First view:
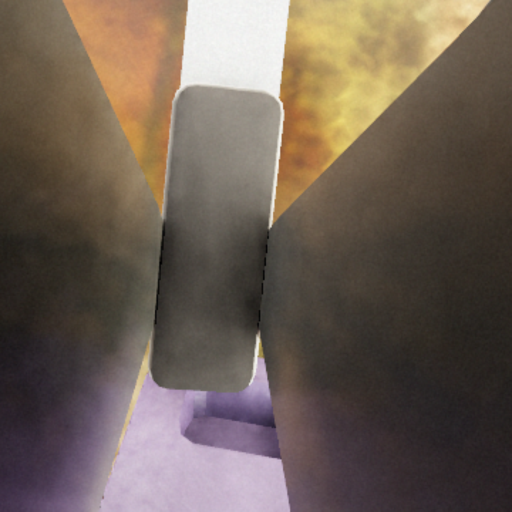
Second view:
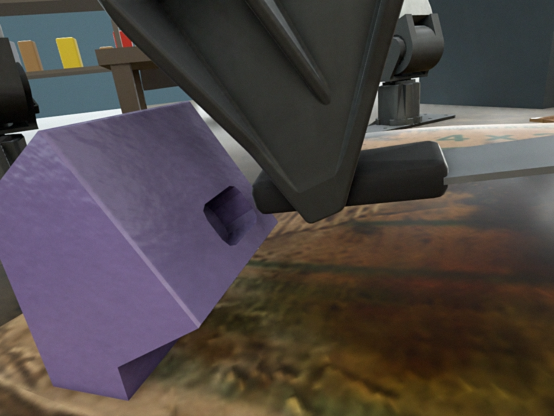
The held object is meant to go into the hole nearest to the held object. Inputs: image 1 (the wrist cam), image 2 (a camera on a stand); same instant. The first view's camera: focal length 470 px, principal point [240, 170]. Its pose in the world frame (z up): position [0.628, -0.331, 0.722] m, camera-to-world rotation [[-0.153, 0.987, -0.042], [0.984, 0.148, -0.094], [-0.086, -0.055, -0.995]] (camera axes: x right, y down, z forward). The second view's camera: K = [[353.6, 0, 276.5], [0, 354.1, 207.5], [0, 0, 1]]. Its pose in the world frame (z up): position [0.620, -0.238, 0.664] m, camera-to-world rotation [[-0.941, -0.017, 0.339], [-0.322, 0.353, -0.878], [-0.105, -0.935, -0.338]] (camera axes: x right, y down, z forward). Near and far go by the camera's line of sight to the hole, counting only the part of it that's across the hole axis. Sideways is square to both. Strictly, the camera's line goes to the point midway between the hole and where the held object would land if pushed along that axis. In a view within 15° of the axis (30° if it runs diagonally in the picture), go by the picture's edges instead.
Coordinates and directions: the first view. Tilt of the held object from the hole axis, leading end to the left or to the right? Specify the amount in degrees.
0°
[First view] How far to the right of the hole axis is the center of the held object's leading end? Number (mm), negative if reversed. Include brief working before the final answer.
Leading end at [200, 382], hole at [243, 413]
Gap along the axis ≈ 8.4 mm
Pushed straight in, it lands at [198, 410]
Its miss has a component of 45.0 px to the left
Scale that way ≈ 5.02 px/mm
Offset = 45.0 / 5.02 = 9.0 mm
Answer: -9.0
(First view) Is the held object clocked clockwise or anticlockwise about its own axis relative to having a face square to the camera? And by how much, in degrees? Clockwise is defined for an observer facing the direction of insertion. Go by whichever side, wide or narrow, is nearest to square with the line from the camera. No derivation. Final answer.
anticlockwise, 3°
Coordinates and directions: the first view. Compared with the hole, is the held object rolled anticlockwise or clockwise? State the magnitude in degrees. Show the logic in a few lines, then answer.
Across its leading end, its midline runs from [152, 379] to [246, 385]
Matched to the hole, that would run from [154, 375] to [246, 389]
So it's rolled about 10° anticlockwise
Answer: anticlockwise, 10°
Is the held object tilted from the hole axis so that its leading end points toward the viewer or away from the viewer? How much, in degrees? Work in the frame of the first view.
toward, 25°
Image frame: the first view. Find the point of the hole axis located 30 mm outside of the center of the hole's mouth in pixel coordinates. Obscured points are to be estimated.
[258, 302]
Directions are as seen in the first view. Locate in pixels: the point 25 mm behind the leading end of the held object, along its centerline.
[213, 253]
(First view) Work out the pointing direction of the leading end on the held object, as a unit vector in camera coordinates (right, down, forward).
[-0.10, 0.99, 0.06]
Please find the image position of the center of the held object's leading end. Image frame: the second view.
[259, 188]
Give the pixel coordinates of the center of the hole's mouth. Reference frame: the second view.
[232, 213]
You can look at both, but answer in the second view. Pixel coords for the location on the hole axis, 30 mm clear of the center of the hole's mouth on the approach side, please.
[306, 164]
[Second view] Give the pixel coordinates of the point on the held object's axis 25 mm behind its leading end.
[334, 179]
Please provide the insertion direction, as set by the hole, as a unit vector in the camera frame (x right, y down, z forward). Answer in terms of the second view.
[-0.75, 0.47, 0.46]
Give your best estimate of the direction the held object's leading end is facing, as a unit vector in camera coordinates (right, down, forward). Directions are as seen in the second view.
[-0.94, 0.09, 0.34]
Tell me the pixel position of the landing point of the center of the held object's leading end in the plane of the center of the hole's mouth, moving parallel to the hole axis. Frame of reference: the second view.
[241, 201]
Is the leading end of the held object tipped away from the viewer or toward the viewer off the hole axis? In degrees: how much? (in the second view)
toward, 4°
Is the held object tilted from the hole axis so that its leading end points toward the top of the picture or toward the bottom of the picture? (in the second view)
up
